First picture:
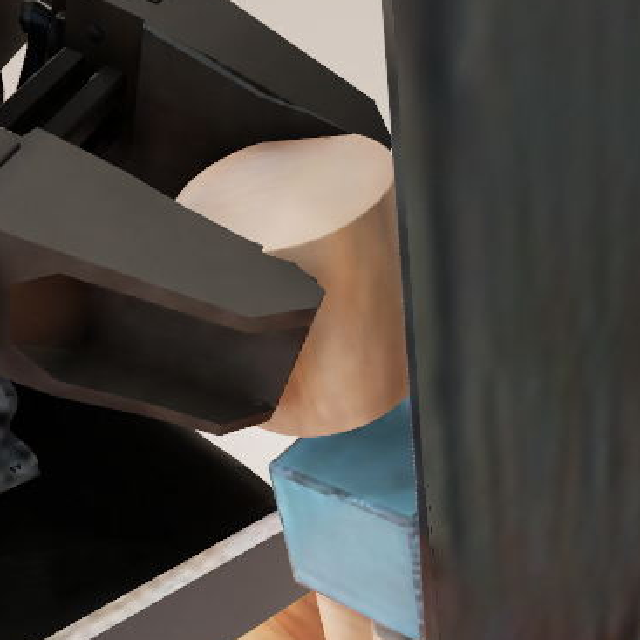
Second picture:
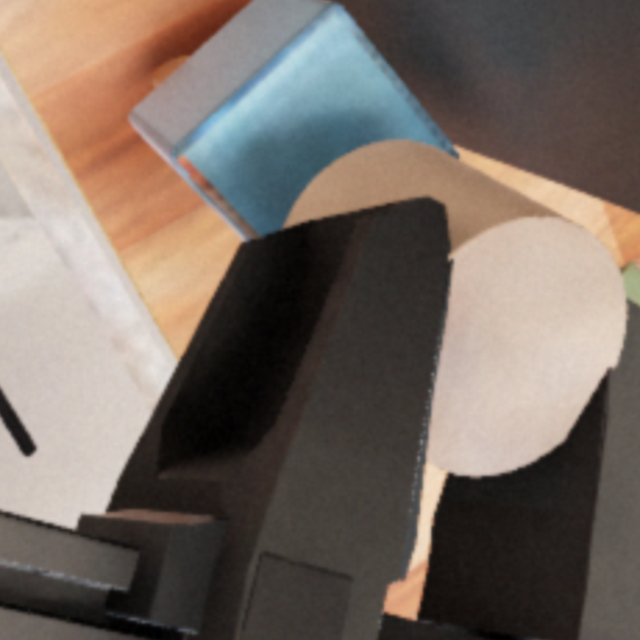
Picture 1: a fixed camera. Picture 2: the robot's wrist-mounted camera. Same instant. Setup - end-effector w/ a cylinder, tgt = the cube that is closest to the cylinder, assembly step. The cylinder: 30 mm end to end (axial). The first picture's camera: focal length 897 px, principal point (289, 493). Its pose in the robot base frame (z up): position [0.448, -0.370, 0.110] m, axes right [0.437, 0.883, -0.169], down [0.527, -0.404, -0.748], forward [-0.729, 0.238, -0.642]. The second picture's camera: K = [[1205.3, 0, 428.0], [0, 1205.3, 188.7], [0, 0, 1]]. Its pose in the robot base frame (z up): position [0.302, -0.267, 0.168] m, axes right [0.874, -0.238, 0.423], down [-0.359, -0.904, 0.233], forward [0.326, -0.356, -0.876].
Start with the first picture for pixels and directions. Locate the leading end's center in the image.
(326, 370)
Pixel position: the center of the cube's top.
(390, 439)
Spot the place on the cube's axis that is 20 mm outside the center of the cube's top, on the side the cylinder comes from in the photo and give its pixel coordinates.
(377, 333)
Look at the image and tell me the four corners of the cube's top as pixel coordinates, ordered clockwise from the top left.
(262, 464), (371, 369), (521, 414), (415, 527)
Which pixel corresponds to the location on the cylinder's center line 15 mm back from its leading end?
(305, 285)
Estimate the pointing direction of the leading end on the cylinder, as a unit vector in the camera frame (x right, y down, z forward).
[0.23, 0.68, 0.70]
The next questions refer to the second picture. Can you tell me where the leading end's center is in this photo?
(383, 252)
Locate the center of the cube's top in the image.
(325, 158)
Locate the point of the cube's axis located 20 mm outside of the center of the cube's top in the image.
(384, 193)
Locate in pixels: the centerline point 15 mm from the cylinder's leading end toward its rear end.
(444, 297)
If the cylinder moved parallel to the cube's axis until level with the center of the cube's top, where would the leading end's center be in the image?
(335, 218)
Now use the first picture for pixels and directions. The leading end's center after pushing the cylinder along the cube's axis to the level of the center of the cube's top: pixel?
(341, 456)
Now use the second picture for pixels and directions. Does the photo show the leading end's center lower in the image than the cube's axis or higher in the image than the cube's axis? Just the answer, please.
lower
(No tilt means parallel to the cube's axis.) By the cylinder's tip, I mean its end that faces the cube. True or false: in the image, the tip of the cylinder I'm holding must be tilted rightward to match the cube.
True
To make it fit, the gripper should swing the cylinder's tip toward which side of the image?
Right
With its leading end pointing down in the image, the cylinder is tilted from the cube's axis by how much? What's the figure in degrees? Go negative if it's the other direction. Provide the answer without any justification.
-4
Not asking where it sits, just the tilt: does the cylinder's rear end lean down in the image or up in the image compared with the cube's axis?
down
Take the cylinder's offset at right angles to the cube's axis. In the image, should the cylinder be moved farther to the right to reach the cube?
No
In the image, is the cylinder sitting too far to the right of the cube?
Yes
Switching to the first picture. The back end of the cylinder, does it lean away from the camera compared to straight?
No
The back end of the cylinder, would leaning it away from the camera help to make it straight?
Yes
